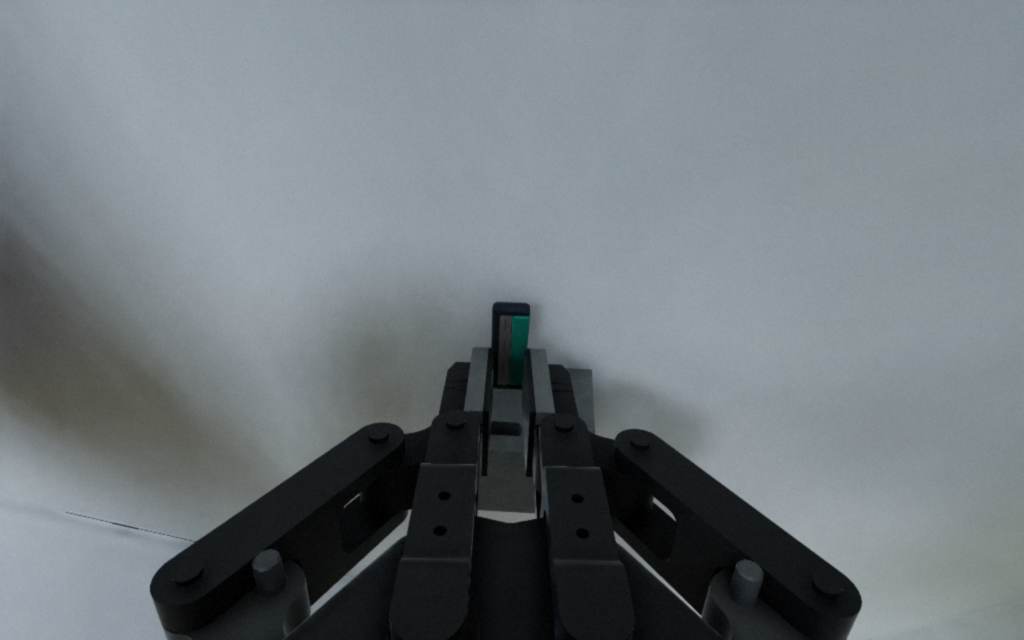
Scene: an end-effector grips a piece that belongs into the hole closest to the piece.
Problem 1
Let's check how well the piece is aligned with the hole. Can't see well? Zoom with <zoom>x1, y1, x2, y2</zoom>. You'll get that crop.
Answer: <zoom>420, 260, 630, 470</zoom>
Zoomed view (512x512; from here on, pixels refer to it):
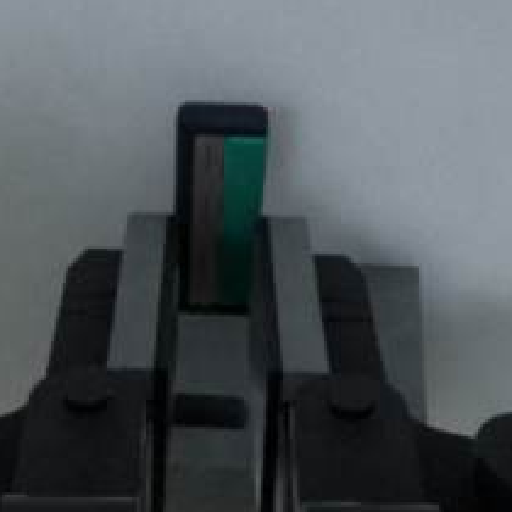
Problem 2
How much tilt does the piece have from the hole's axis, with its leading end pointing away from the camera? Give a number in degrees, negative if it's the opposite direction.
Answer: 1
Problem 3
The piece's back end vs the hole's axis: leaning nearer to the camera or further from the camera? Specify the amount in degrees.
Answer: 1° nearer
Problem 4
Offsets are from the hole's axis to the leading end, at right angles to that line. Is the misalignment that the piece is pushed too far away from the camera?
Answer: Yes
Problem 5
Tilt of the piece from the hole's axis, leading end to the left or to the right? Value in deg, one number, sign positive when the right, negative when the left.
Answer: -1
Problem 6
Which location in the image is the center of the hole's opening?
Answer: [207, 411]
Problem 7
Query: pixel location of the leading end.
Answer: [212, 302]
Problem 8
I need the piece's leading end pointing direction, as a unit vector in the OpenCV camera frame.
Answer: [-0.04, 0.67, 0.74]
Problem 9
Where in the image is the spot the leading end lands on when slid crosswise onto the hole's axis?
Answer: [209, 326]
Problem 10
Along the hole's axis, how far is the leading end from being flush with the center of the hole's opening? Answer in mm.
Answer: 21.4 mm
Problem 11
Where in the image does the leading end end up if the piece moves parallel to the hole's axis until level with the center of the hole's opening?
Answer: [210, 387]
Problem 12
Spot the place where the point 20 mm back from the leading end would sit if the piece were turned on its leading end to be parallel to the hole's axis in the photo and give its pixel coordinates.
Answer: [214, 209]
